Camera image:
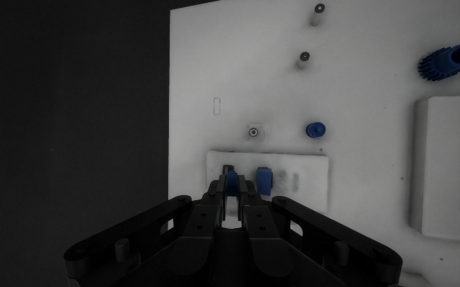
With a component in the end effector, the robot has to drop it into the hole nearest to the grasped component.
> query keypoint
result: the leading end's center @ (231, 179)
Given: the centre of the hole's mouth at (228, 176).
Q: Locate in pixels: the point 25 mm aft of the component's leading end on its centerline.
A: (231, 190)

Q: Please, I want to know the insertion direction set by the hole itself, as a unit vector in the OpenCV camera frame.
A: [0.26, -0.02, 0.97]

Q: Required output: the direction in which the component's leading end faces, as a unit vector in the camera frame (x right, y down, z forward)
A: [0.01, -0.17, 0.99]

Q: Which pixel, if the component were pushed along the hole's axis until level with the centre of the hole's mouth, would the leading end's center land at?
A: (232, 178)

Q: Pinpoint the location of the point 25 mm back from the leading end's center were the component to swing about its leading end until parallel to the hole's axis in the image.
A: (224, 185)

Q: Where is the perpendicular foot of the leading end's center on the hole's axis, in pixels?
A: (227, 177)

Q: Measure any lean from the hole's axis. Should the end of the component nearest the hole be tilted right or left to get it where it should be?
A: right

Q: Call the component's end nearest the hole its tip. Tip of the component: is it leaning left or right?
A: Left.

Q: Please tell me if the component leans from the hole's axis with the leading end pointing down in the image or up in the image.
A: up

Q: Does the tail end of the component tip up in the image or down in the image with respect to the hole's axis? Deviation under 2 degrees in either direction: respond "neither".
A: down

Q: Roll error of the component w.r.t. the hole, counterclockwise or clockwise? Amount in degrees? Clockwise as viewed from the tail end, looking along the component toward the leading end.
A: clockwise, 2 degrees

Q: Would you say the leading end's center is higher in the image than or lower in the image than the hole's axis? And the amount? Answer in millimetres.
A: lower, 1.8 mm

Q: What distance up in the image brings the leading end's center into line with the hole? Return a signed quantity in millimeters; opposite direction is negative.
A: 1.8

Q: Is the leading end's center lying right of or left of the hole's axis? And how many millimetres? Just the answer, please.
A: right, 4.8 mm

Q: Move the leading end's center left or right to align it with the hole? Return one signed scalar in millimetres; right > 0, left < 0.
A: -4.8
